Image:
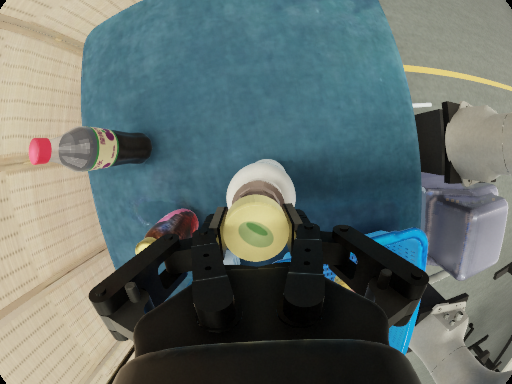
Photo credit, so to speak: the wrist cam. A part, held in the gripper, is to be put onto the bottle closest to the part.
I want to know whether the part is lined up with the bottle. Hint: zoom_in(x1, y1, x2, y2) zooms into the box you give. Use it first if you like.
zoom_in(200, 150, 310, 260)
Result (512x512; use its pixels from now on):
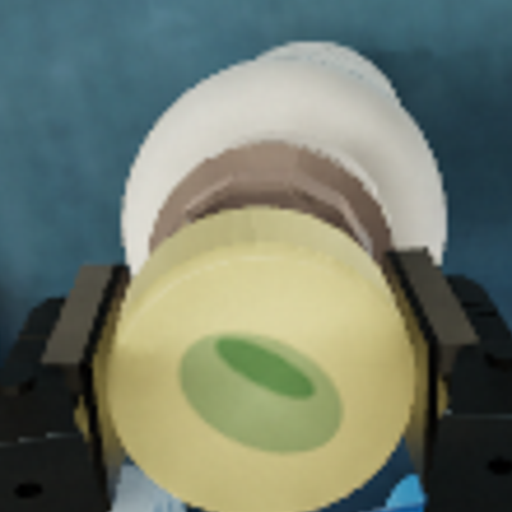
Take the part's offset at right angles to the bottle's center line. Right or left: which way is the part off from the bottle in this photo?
It's off to the right.
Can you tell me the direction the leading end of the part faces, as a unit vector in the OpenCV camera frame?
[-0.02, -0.27, 0.96]
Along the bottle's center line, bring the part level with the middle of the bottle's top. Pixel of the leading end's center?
[264, 318]
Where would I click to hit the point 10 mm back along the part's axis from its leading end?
[260, 367]
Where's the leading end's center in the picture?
[258, 337]
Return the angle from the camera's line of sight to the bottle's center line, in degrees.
16 deg
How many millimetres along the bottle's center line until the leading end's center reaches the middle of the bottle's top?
Unclear from this far: roughly 7 to 23 mm. A closer look would settle it.
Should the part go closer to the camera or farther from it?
Closer
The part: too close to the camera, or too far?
Too far
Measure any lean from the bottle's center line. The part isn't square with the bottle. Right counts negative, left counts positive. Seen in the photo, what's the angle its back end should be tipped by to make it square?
8°
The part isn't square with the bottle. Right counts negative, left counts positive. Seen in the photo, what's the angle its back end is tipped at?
-8°
